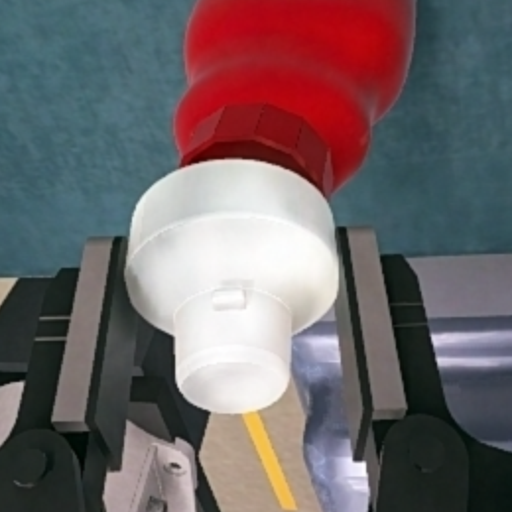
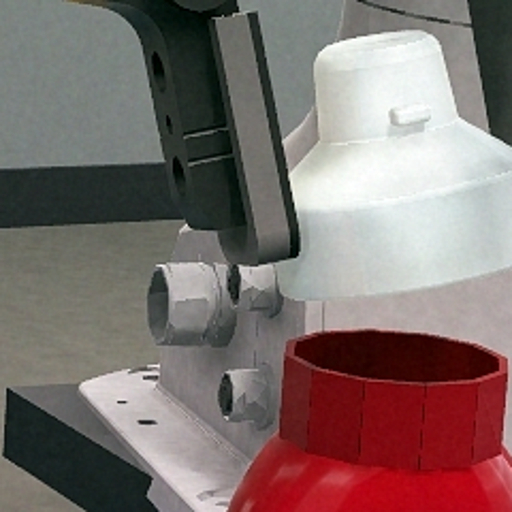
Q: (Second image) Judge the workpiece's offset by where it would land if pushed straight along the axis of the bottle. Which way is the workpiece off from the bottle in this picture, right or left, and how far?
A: Right, 1 mm
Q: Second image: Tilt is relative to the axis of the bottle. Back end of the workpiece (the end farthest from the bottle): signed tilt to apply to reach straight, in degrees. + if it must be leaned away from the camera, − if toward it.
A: -3.0°
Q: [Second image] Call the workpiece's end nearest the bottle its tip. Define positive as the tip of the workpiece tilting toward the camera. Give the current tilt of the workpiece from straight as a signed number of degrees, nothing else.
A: 3.0
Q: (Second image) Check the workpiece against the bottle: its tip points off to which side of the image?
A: Right
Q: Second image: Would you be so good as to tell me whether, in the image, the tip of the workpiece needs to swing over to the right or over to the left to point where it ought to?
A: It needs to swing 13.9° over to the left.
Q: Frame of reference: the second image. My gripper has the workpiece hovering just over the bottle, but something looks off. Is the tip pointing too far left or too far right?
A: Too far right.
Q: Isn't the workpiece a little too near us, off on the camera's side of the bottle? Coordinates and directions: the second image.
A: Yes
